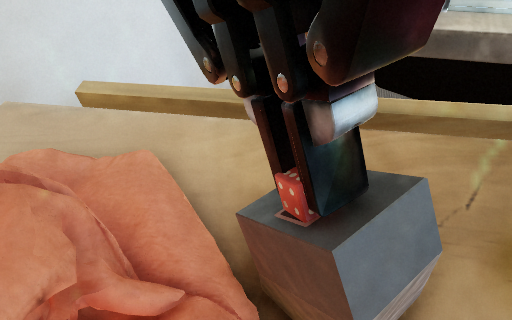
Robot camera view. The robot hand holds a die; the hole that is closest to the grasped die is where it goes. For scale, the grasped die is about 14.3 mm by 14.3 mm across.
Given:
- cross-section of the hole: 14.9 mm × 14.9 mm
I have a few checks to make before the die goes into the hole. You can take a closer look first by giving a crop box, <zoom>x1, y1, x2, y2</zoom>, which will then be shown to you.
<zoom>230, 160, 360, 290</zoom>
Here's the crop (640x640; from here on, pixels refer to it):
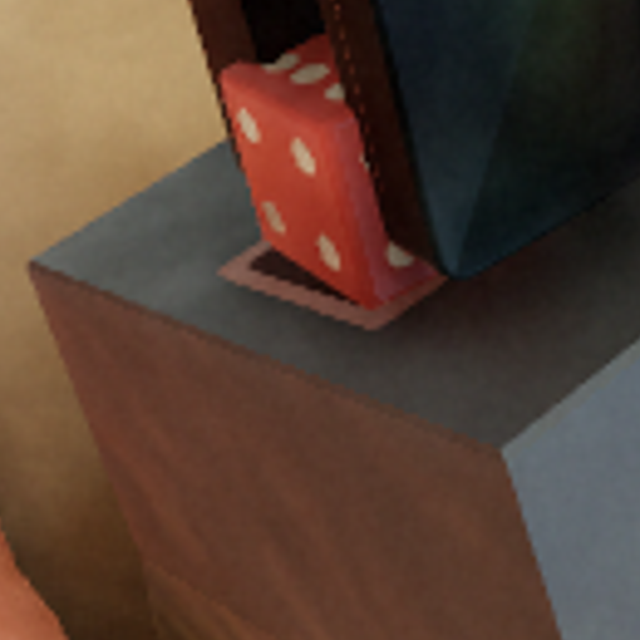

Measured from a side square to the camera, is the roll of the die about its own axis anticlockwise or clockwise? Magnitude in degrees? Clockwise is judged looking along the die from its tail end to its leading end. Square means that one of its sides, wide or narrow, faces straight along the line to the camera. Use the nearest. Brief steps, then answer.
Across its leading end, its midline runs from [313, 279] to [480, 192]
Square to the camera, that would run from [298, 258] to [499, 212]
So it's rolled about 28° anticlockwise
Answer: Anticlockwise, 28 degrees

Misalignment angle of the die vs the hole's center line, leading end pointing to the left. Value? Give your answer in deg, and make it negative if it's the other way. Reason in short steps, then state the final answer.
Leading end at [398, 235]
10 mm back along its center line: [367, 110]
If it were straight, that would be at [357, 109]
The difference has a component of 9.0 px to the right
At about 14.76 px/mm, that's 9.0 / 14.76 = 0.6 mm
Its tail end leans asin(0.6 / 10) = 3° that way, so its leading end points to the left
Answer: +3

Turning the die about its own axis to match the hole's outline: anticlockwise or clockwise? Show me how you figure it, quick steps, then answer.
Across its leading end, its midline runs from [313, 279] to [480, 192]
Matched to the hole, that would run from [323, 285] to [469, 188]
So it's rolled about 9° clockwise
Answer: Anticlockwise

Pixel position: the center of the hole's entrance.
[382, 236]

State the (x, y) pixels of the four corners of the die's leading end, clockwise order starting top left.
[262, 245], [422, 162], [543, 225], [371, 318]

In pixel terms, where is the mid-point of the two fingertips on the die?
[455, 159]

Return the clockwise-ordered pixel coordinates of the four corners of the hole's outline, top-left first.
[242, 267], [388, 170], [529, 204], [376, 312]

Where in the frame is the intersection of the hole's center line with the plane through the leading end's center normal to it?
[379, 225]

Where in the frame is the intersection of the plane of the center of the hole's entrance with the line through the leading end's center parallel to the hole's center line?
[402, 246]
